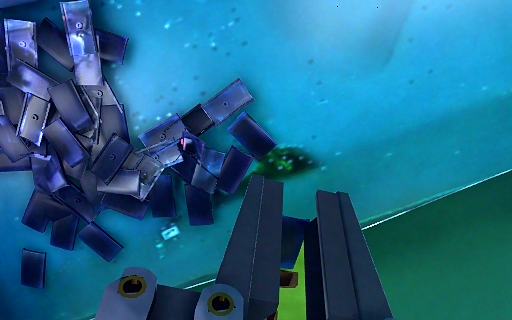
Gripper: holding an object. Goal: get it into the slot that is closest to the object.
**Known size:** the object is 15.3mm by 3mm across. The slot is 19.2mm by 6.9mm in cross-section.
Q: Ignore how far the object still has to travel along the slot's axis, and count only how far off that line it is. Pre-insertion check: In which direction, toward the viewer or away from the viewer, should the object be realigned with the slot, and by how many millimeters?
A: Toward the viewer, 4.2 mm

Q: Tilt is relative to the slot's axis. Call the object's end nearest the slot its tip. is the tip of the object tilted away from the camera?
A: no

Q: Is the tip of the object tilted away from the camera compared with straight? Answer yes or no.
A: no

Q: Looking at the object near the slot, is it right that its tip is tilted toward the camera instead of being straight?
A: Yes
